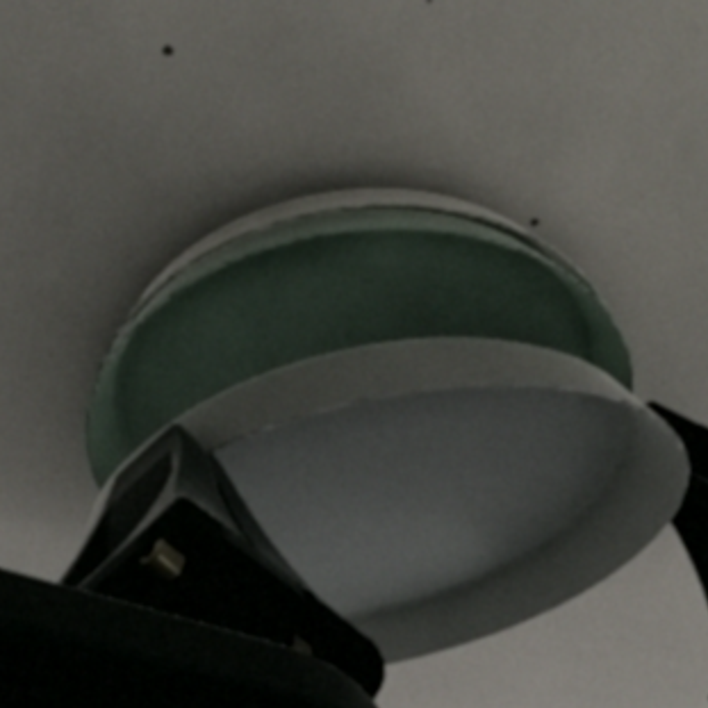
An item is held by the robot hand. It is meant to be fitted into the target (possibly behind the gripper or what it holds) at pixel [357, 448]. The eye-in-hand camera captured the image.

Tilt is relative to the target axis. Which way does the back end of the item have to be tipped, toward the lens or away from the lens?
Toward the lens

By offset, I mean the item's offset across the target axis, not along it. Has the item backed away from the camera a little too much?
Yes

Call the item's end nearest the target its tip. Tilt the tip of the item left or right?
Right
